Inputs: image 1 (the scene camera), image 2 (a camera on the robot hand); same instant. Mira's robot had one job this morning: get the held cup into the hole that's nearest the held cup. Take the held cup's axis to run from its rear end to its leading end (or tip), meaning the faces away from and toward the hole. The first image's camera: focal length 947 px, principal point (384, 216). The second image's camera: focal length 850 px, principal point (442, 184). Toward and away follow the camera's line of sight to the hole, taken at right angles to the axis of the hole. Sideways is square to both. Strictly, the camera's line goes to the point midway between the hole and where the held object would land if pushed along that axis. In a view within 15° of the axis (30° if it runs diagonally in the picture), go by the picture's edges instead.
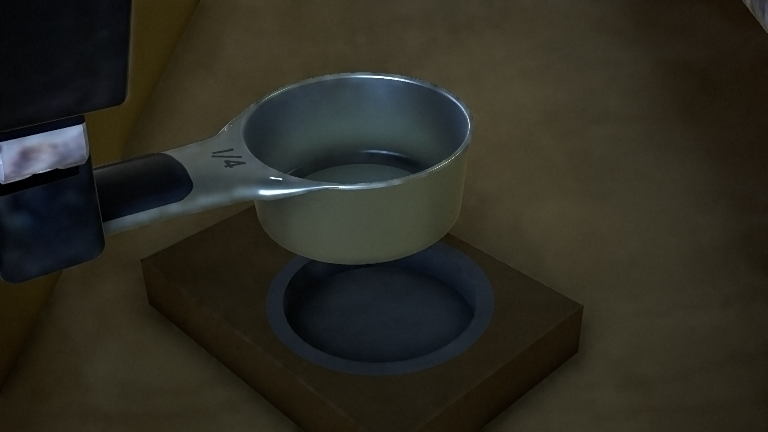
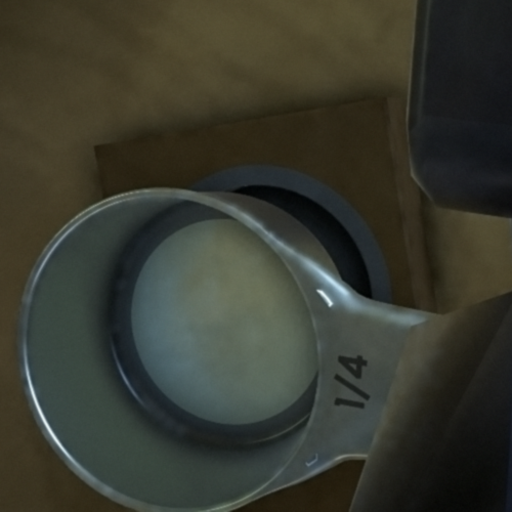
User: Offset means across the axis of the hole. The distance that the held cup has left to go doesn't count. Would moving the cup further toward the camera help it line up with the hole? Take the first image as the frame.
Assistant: No

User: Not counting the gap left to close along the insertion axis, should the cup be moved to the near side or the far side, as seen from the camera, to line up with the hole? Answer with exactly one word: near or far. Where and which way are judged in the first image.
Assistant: far

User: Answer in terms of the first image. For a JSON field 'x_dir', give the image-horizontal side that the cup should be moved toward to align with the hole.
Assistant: right
